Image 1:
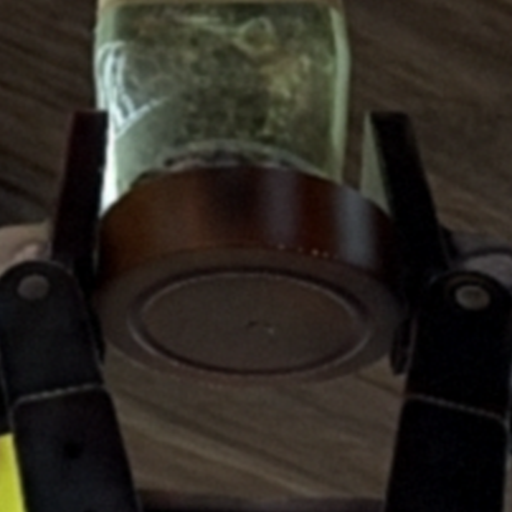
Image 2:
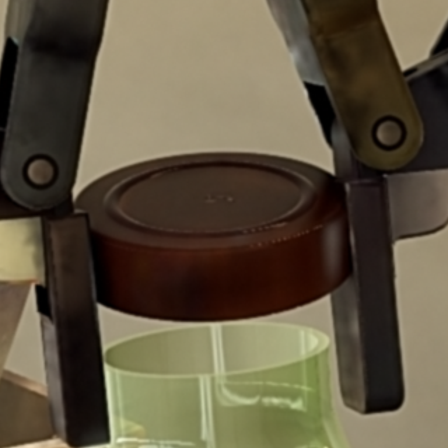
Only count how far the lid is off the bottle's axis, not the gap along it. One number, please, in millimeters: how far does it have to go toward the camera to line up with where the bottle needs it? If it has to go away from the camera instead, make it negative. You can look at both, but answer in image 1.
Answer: -7.8 mm
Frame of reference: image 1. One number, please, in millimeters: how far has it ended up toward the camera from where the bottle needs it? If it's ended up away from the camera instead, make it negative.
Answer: +7.8 mm
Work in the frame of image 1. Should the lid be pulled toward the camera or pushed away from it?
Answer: pushed
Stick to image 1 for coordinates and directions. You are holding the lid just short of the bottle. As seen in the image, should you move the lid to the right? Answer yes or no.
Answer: No
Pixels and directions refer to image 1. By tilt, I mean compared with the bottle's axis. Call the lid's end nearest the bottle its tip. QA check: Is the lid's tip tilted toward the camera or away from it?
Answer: The tip is tilted 10° toward the camera.
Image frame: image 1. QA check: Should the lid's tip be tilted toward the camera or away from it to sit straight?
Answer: The tip should be tilted 10° away from the camera.
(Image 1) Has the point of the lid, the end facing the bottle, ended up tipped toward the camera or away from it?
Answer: Toward the camera
